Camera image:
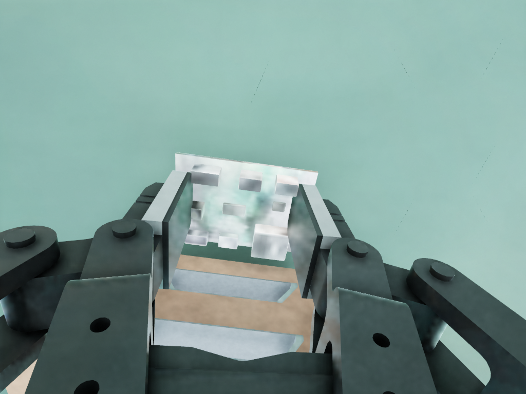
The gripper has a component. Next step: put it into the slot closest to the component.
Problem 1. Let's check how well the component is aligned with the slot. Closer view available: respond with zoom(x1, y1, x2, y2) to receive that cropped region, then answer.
zoom(140, 110, 360, 330)
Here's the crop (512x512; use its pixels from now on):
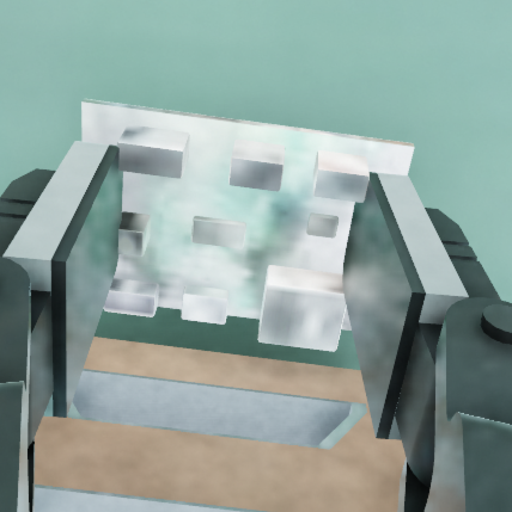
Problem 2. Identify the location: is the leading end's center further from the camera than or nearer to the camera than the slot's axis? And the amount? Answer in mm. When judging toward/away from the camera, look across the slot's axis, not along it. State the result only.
3.6 mm further
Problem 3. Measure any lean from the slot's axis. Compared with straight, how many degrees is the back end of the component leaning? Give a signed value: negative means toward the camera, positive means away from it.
-3°
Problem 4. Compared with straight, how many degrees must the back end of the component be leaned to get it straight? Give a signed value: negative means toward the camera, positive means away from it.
+3°
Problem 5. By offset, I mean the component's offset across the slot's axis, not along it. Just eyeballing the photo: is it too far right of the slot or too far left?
It's too far right.
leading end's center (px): (225, 325)
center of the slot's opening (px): (203, 407)
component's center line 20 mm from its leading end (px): (236, 232)
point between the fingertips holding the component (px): (237, 229)
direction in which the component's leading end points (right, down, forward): [-0.13, 0.86, 0.50]
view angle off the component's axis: 50 deg
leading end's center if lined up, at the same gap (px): (211, 336)
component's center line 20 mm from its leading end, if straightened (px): (237, 228)
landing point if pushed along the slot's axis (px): (216, 395)
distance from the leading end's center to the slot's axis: 4.2 mm
